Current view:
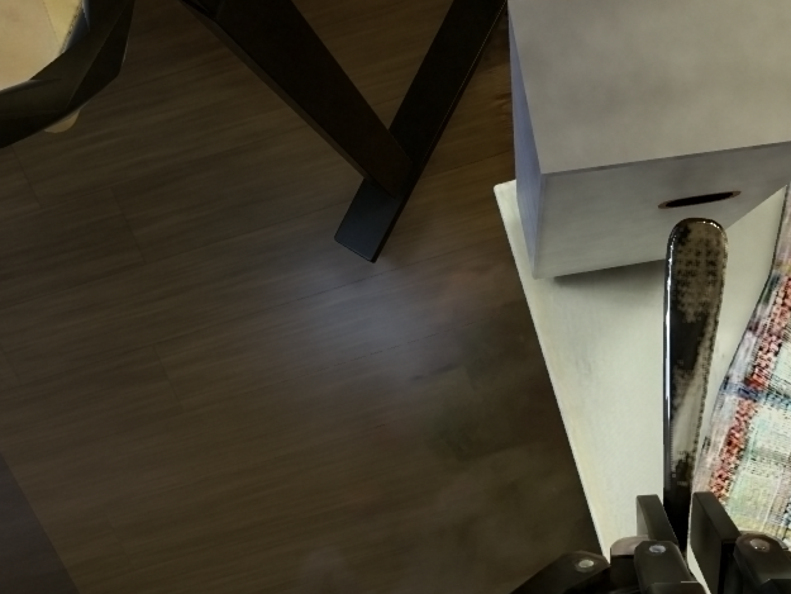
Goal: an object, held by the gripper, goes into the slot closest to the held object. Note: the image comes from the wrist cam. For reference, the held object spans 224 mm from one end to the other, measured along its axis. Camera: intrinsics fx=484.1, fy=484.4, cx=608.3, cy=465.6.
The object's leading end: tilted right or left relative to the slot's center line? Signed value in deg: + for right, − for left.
13
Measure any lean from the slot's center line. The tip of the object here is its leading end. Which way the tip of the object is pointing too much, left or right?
It points too much to the right.
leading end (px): (700, 217)
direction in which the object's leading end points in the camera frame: [0.05, -0.96, -0.26]
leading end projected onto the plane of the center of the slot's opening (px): (698, 198)
